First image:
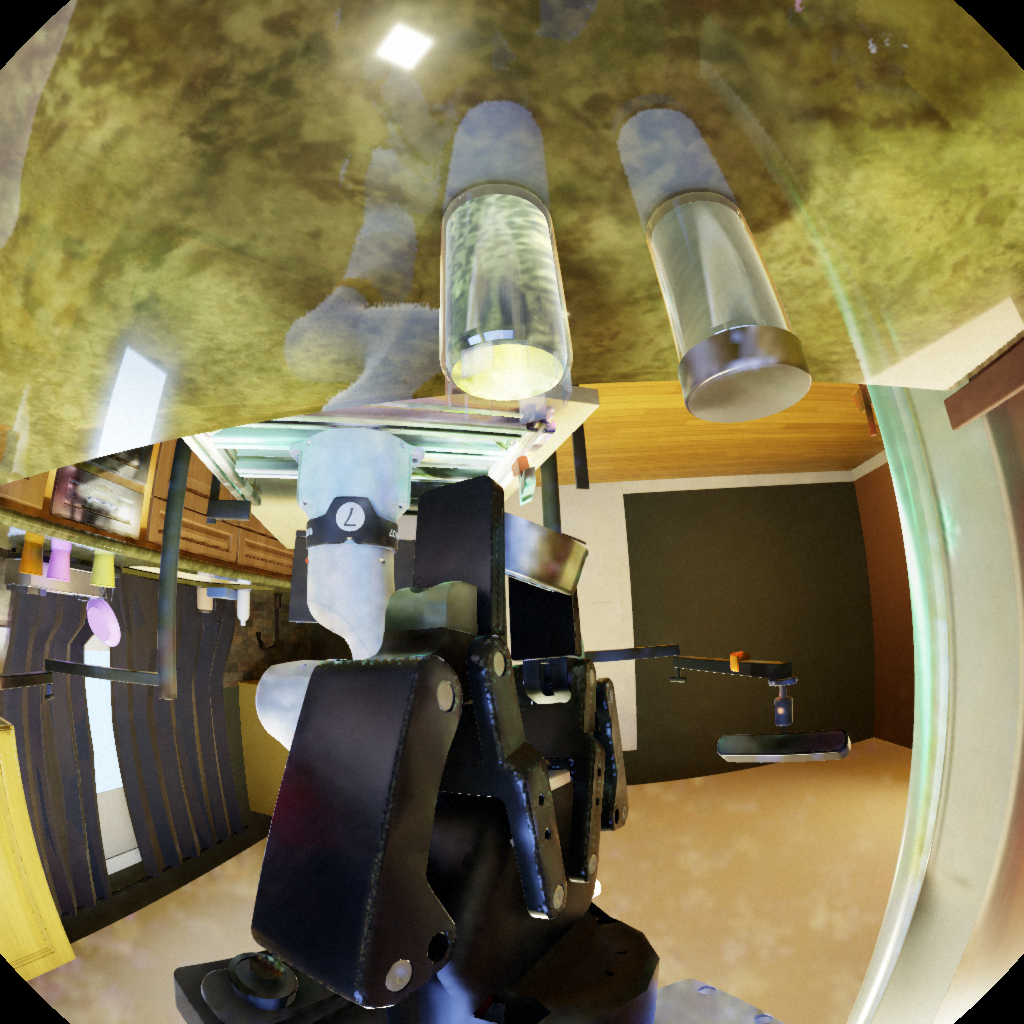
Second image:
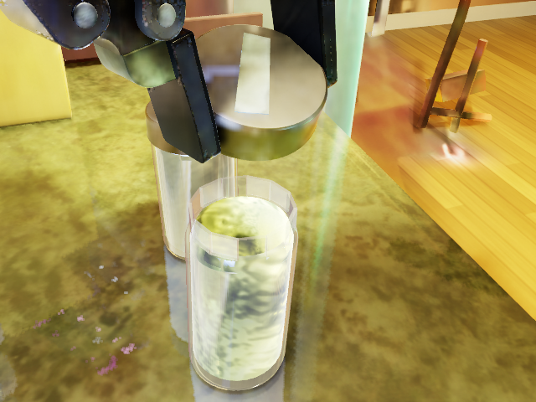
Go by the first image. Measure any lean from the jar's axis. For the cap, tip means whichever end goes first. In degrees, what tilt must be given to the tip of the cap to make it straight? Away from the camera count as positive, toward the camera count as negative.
+4°
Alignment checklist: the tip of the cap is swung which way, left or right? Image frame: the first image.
right
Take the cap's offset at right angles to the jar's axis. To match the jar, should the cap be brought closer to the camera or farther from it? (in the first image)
Closer
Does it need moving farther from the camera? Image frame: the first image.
No.
